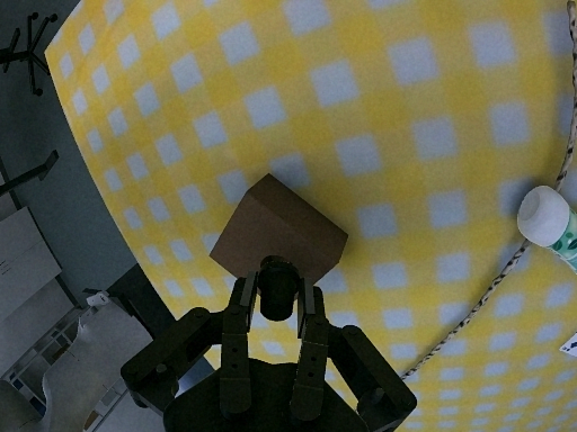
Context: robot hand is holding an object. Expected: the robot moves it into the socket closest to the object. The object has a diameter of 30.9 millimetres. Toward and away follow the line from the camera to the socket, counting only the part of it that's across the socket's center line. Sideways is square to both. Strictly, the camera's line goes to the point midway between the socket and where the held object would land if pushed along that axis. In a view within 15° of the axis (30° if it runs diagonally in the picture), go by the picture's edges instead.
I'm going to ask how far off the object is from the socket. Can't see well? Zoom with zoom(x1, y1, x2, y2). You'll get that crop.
zoom(230, 210, 350, 330)
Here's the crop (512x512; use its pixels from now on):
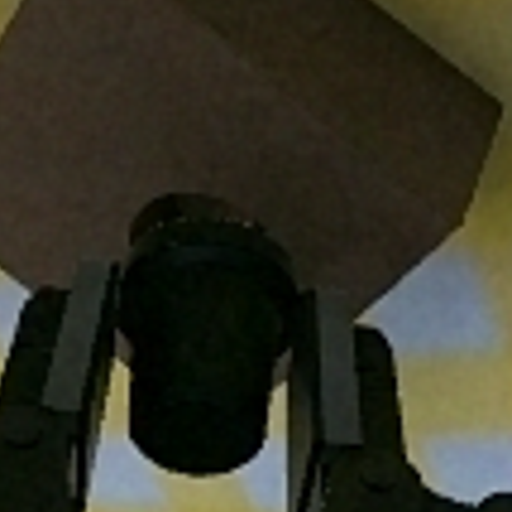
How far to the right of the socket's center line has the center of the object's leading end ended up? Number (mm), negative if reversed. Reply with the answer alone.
2.3
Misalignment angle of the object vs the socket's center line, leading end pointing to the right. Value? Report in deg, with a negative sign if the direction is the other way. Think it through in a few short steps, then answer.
Leading end at (209, 286)
30 mm back along its center line: (196, 423)
If it were straight, that would be at (133, 411)
The difference has a component of 60.2 px to the right
At about 6.78 px/mm, that's 60.2 / 6.78 = 8.9 mm
Its rear end leans asin(8.9 / 30) = 17° that way, so its leading end points to the left
=> -17
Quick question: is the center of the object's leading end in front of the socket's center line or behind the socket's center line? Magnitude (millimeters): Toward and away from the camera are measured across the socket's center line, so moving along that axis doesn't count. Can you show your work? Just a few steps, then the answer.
Leading end at (209, 286), socket at (207, 263)
Gap along the axis ≈ 18.9 mm
Pushed straight in, it lands at (250, 219)
Its miss has a component of 59.8 px toward the viewer
Scale that way ≈ 3.95 px/mm
Offset = 59.8 / 3.95 = 15.1 mm
=> In front, 15.1 mm
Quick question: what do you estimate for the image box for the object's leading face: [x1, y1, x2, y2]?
[116, 213, 303, 351]
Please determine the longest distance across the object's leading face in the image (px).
187 px
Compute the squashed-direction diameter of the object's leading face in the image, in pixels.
137 px
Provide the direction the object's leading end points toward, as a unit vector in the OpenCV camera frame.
[0.04, -0.51, 0.86]
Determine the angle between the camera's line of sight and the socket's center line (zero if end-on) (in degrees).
46 degrees
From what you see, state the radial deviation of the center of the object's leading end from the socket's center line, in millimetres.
15.3 mm
